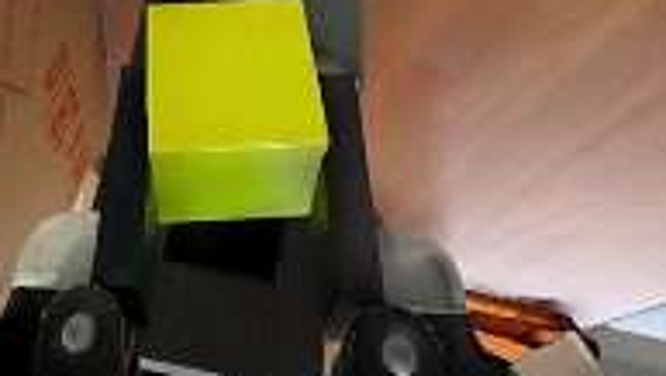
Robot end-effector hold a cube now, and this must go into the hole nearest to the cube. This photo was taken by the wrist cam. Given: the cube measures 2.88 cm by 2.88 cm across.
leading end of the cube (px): (227, 147)
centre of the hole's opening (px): (225, 205)
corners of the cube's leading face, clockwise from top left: (155, 87), (288, 81), (310, 216), (157, 224)
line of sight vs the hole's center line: 16°
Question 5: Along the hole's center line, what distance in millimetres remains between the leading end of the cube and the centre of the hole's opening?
Can't tell exactly from this far: probably 43 to 63 mm. A closer look would settle it.
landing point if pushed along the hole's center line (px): (224, 216)
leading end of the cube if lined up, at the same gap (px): (229, 134)
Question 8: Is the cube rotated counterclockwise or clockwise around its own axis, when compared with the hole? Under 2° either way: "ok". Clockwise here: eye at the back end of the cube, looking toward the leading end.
counterclockwise
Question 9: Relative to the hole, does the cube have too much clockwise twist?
No.
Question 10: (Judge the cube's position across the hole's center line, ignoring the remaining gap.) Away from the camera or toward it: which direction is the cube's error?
Toward the camera.
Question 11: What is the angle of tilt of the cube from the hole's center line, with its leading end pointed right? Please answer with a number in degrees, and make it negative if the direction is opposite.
0
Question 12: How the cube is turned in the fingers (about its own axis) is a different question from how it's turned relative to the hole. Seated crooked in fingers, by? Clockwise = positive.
-6°
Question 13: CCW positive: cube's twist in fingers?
+6°
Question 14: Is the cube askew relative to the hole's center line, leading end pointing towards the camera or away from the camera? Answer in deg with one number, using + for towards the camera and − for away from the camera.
+5
